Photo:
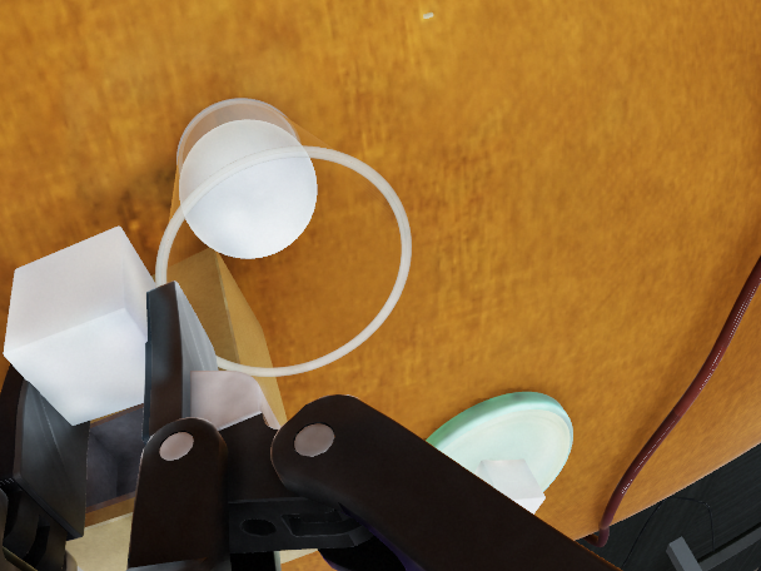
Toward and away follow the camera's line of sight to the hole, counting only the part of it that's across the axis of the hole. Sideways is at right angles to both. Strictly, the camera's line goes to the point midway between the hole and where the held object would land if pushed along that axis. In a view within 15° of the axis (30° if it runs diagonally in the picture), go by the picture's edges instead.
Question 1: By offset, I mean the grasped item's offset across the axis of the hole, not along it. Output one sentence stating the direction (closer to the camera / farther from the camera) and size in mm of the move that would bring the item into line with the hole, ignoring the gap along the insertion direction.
Move it 5.1 mm farther from the camera.

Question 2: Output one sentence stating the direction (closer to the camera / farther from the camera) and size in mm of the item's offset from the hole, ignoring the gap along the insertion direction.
The item is 5.1 mm closer to the camera.

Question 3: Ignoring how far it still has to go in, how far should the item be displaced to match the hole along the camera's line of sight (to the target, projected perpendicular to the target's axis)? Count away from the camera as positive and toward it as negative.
+5.1 mm

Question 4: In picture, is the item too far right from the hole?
Yes

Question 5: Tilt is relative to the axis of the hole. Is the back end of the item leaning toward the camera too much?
Yes
